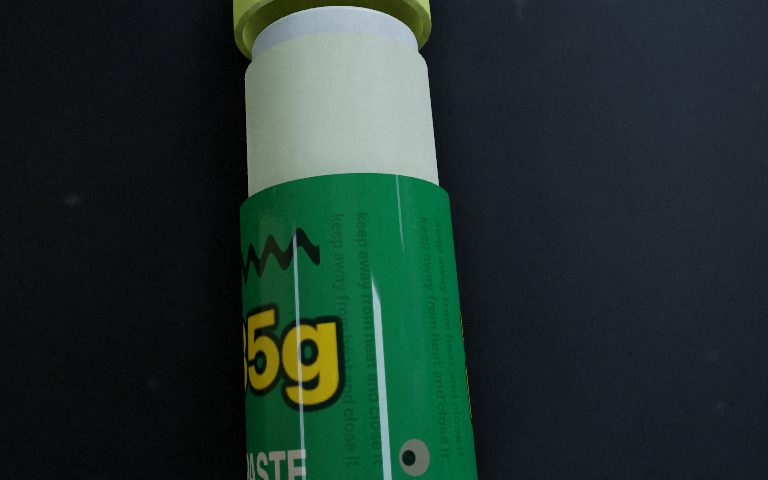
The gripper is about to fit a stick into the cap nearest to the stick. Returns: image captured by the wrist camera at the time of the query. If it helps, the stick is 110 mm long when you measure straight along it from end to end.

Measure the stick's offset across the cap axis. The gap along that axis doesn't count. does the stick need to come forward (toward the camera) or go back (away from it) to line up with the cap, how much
back, 2 mm
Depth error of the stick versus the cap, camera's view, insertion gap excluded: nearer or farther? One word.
nearer
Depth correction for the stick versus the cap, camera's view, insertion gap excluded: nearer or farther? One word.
farther
